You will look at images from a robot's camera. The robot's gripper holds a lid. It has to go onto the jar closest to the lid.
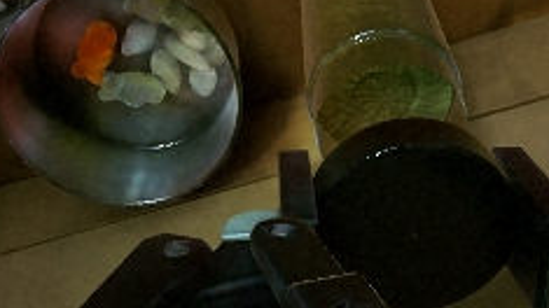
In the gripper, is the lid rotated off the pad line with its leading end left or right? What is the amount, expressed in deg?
0.5° left
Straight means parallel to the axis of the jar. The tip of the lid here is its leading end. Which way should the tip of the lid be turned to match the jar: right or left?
Right
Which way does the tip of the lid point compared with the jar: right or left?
Left
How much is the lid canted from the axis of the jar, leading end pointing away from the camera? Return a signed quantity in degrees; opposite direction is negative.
+8.6
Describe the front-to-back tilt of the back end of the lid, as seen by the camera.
Leaning toward the camera
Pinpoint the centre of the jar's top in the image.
(383, 101)
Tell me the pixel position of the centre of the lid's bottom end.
(404, 204)
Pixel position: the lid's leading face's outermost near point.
(385, 120)
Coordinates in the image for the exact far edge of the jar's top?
(394, 152)
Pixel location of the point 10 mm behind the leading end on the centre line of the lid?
(412, 229)
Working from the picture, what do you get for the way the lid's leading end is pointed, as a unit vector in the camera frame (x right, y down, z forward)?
[0.02, -0.47, 0.88]
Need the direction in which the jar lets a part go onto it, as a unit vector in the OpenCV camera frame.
[0.03, -0.60, 0.80]
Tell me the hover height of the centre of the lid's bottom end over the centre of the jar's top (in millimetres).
43
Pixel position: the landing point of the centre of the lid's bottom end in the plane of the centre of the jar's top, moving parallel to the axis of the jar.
(382, 101)
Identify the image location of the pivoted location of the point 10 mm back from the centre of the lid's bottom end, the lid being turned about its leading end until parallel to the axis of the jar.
(411, 235)
